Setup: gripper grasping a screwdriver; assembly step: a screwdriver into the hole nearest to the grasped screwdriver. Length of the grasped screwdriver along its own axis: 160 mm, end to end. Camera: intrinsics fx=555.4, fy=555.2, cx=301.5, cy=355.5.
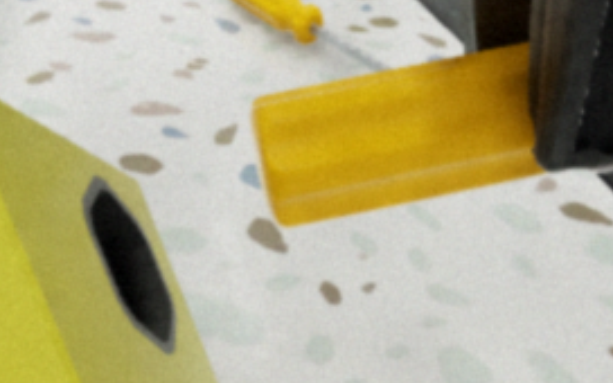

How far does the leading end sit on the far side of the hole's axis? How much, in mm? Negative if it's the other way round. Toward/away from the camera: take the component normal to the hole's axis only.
4.8
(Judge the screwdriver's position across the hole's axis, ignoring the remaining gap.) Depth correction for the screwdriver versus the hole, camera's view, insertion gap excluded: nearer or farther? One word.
nearer
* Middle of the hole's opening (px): (136, 267)
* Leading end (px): (258, 167)
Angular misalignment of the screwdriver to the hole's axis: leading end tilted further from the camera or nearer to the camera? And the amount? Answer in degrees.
5° nearer
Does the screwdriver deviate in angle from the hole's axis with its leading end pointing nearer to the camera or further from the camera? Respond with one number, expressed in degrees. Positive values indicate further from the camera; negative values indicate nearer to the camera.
-5
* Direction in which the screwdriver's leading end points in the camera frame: [-0.97, 0.22, -0.06]
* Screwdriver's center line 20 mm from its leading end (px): (397, 139)
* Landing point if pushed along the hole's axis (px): (125, 220)
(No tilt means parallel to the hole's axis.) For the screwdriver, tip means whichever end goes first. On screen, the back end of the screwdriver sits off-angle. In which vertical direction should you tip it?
Up
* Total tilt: 11°
